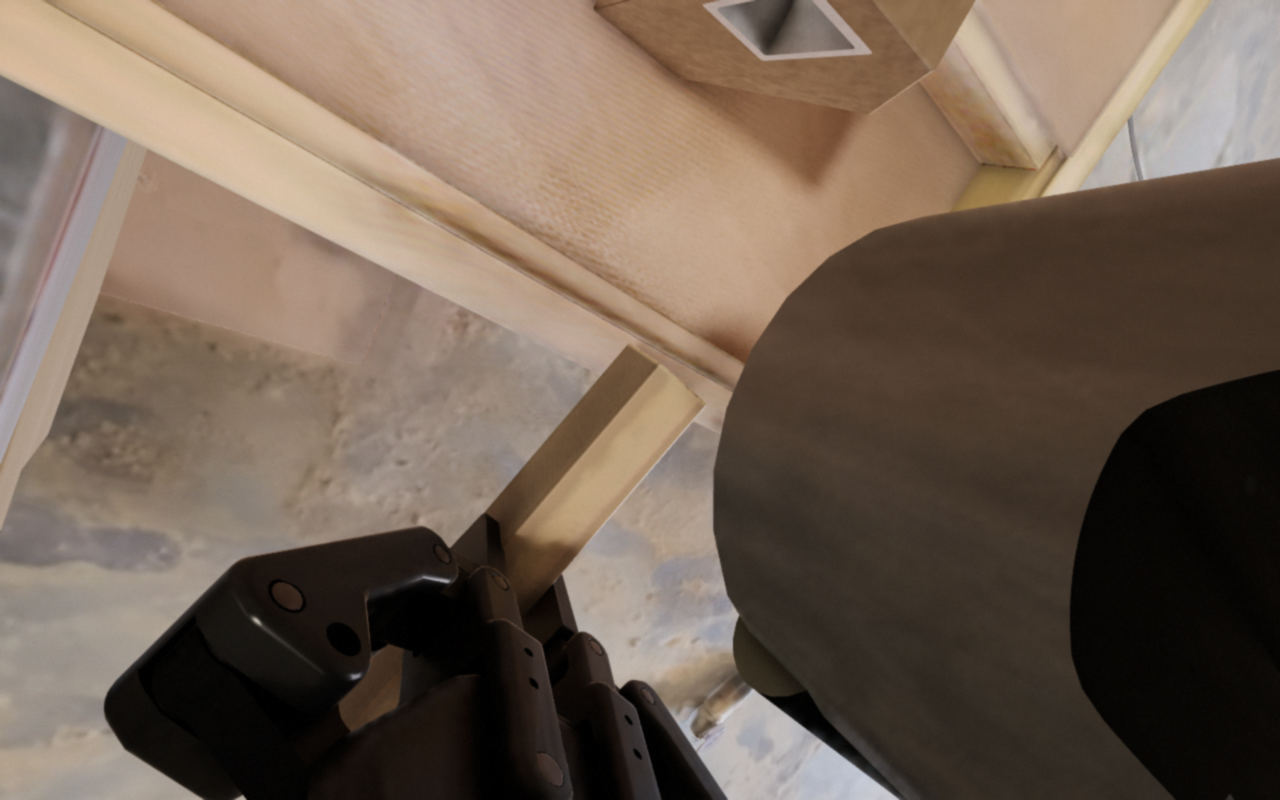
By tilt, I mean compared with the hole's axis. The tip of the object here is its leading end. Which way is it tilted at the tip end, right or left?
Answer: right

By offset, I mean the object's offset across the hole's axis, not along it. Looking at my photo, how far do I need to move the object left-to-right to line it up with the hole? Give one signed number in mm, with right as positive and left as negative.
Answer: -17.6 mm

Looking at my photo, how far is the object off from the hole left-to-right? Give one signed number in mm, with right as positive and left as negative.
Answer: +17.6 mm

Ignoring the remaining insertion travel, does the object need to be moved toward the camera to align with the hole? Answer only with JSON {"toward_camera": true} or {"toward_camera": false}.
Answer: {"toward_camera": true}

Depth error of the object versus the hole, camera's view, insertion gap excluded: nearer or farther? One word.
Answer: farther

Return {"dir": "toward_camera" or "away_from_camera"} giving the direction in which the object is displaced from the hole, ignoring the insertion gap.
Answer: {"dir": "away_from_camera"}

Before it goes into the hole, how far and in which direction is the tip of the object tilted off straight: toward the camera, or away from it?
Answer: 9° away from the camera

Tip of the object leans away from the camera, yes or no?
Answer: Yes

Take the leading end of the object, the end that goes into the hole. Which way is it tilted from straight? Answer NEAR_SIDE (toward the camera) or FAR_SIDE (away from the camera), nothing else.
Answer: FAR_SIDE
